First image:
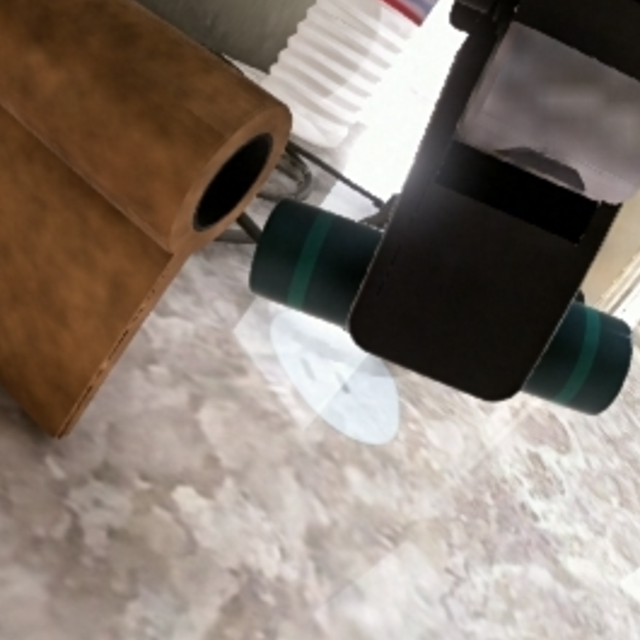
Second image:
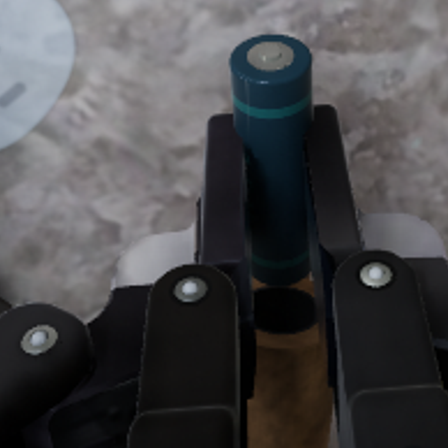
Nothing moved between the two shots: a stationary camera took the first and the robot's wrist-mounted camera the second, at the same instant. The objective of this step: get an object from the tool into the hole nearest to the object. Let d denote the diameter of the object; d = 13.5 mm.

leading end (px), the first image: [264, 243]
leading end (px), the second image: [280, 261]
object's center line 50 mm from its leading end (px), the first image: [613, 370]
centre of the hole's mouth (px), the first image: [234, 183]

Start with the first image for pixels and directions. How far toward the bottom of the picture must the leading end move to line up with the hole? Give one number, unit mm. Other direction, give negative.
-3.7

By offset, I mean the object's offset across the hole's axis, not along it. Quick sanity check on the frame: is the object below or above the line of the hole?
Below

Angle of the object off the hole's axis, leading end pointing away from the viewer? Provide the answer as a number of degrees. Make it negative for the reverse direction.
0

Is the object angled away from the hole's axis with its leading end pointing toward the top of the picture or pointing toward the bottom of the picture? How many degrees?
down, 18°

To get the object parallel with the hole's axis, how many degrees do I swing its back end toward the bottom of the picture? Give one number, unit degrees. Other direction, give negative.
18
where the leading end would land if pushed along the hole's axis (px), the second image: [277, 296]
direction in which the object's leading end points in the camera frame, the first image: [-0.93, -0.34, 0.14]
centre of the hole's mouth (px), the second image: [280, 309]
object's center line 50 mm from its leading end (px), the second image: [270, 52]
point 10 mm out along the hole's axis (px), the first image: [293, 229]
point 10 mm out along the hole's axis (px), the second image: [284, 263]

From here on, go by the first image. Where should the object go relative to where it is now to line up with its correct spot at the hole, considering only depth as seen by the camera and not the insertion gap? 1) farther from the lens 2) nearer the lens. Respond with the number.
2

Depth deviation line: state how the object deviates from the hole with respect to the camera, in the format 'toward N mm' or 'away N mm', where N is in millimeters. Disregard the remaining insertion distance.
away 1.8 mm
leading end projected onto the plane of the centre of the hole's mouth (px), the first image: [220, 207]
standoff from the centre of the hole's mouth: 7.9 mm
